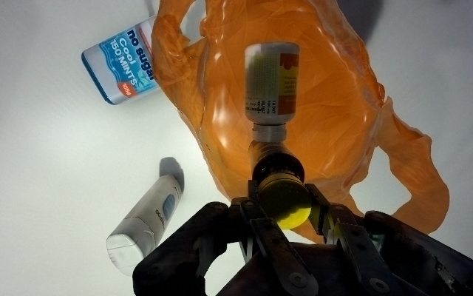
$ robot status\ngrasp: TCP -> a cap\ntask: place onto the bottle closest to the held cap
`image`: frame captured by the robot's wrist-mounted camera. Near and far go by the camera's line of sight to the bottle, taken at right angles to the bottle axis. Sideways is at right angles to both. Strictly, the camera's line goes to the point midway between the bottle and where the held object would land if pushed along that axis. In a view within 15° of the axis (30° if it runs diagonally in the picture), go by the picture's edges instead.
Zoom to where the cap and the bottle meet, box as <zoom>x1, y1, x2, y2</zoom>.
<zoom>230, 140, 330, 240</zoom>
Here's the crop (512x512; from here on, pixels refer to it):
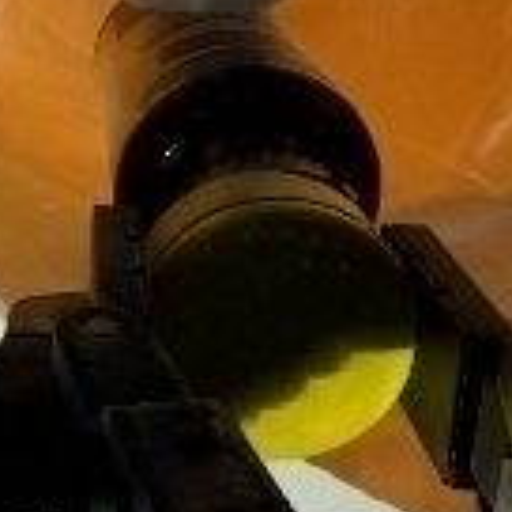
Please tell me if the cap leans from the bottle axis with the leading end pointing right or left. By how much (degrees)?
right, 0.2 degrees
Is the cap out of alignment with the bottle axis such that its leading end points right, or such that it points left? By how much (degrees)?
right, 0.2 degrees
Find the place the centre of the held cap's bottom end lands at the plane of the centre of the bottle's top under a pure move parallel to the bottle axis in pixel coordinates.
[247, 261]
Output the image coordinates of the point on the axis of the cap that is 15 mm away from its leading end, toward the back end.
[278, 344]
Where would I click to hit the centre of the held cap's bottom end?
[259, 292]
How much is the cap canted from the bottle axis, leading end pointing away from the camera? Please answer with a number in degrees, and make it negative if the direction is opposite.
3.1
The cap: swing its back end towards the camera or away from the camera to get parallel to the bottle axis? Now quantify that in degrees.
away, 3.1 degrees
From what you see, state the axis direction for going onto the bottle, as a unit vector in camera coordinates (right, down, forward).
[0.01, -0.30, 0.95]
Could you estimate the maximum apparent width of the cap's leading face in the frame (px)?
259 px
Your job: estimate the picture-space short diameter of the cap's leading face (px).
232 px
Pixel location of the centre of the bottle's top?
[277, 261]
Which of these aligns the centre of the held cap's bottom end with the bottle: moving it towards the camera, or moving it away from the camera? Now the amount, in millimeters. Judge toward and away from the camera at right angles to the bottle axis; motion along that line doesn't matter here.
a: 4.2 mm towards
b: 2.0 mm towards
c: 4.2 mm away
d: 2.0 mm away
d
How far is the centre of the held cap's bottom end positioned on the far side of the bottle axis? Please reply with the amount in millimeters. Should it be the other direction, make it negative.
-2.0
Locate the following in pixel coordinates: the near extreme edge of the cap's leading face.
[213, 180]
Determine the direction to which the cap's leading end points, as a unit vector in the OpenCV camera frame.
[0.03, -0.25, 0.97]
